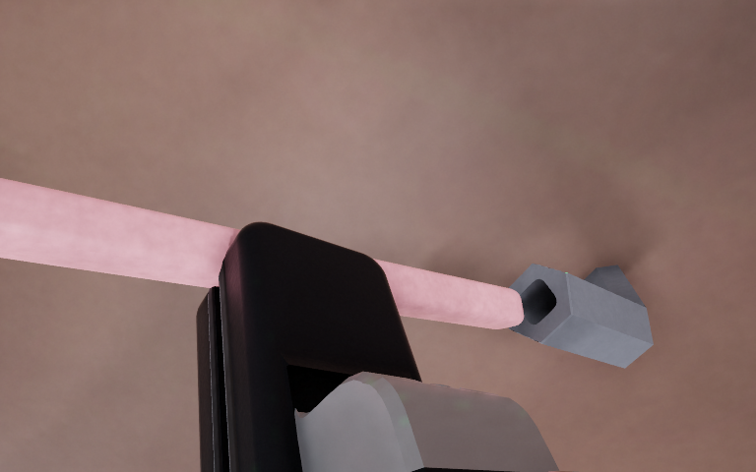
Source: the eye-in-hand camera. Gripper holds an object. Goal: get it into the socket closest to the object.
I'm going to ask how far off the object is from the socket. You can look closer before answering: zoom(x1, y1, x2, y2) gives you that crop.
zoom(410, 210, 610, 410)
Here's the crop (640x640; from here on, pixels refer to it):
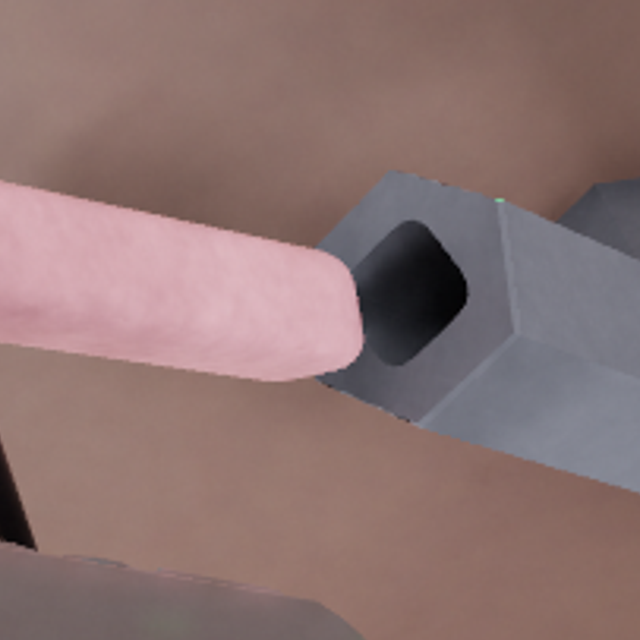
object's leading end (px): (324, 321)
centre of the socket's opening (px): (403, 292)
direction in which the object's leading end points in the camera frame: [0.75, 0.20, 0.63]
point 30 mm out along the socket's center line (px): (75, 171)
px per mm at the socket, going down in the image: 15.3
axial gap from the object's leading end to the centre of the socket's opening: 0.6 cm
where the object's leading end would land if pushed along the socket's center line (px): (382, 341)
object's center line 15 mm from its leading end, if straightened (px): (162, 267)
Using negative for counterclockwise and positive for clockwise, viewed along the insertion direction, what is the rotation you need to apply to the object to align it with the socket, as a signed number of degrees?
-29.3°
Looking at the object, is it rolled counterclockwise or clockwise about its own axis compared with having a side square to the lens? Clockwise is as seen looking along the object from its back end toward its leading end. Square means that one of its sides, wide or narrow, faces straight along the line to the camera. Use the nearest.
counterclockwise
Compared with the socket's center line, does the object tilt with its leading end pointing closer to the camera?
no
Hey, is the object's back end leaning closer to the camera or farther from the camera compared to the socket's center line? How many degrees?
5.3 degrees closer
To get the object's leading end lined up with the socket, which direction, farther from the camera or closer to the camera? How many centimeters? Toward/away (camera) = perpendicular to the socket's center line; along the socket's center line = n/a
0.0 cm
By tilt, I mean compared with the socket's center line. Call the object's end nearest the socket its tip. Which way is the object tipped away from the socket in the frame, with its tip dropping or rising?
rising
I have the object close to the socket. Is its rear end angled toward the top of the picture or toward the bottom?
Bottom
